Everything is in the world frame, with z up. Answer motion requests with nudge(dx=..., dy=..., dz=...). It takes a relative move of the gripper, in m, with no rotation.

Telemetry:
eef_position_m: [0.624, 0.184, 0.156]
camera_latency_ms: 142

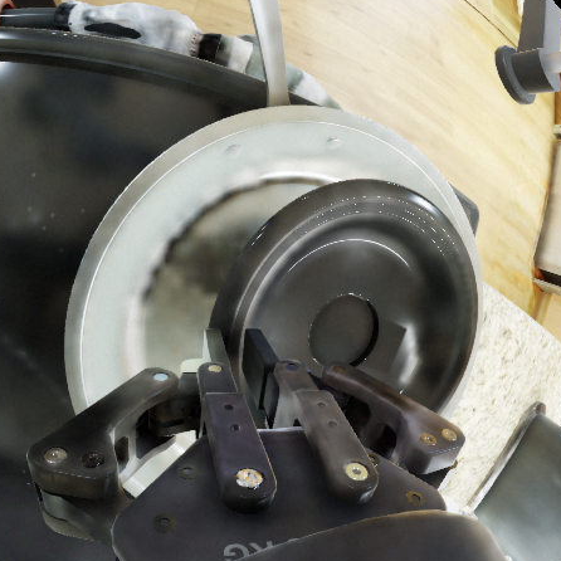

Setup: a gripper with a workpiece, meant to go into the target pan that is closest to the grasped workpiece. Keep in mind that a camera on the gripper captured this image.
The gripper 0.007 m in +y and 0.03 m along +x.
nudge(dx=0.030, dy=0.007, dz=0.000)

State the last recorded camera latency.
142 ms

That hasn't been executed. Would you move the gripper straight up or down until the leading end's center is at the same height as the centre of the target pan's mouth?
nudge(dx=0.000, dy=0.000, dz=-0.007)
